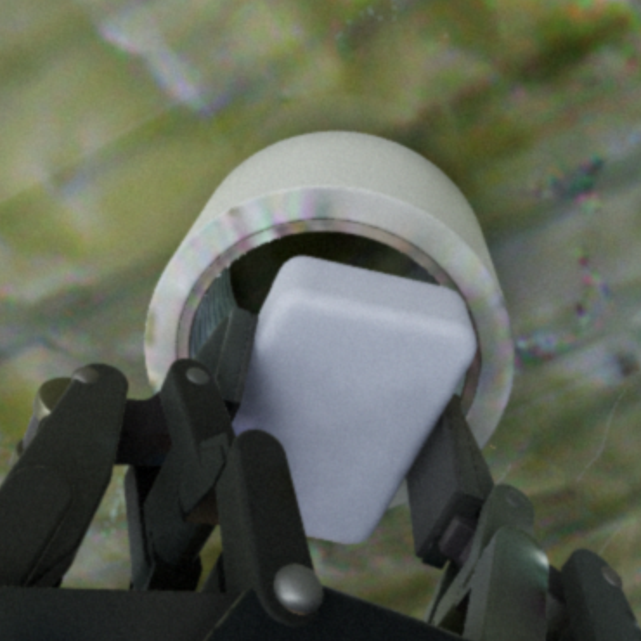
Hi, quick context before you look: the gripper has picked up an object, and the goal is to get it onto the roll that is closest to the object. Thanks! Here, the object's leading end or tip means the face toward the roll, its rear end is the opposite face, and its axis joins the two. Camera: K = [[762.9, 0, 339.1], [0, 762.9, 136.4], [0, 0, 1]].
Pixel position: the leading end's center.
(328, 373)
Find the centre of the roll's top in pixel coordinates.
(327, 362)
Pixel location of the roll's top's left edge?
(142, 337)
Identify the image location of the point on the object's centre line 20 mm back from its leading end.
(327, 421)
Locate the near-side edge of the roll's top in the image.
(349, 186)
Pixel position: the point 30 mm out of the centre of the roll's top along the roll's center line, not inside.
(318, 433)
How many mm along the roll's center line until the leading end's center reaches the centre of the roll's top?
4.8 mm
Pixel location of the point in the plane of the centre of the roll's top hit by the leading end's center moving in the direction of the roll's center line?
(330, 363)
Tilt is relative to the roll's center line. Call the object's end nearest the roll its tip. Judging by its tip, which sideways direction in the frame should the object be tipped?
Right
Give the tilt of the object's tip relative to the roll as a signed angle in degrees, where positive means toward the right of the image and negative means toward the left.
-3°
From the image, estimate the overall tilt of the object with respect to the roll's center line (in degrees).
3°
